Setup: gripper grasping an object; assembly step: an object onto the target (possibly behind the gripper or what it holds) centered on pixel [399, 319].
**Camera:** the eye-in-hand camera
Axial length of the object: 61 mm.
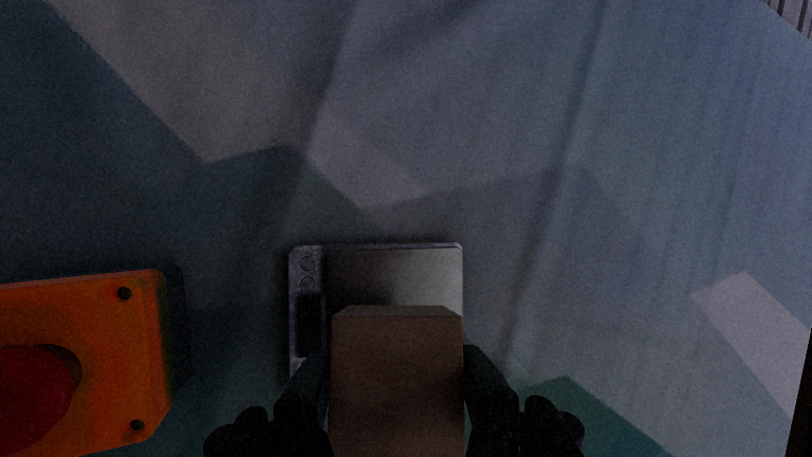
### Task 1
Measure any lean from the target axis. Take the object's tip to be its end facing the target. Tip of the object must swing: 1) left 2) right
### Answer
1
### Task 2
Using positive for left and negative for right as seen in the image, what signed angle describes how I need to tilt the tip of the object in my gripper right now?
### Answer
15°
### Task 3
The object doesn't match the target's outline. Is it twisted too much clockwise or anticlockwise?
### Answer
clockwise
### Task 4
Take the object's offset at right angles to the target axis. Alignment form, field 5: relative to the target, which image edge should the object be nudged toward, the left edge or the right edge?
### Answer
Right edge
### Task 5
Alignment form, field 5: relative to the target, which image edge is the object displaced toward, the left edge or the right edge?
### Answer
Left edge
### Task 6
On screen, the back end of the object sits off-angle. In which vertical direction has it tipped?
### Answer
Up
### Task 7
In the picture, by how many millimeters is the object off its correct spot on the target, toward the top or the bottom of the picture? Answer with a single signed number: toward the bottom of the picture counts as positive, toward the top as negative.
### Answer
+13.0 mm
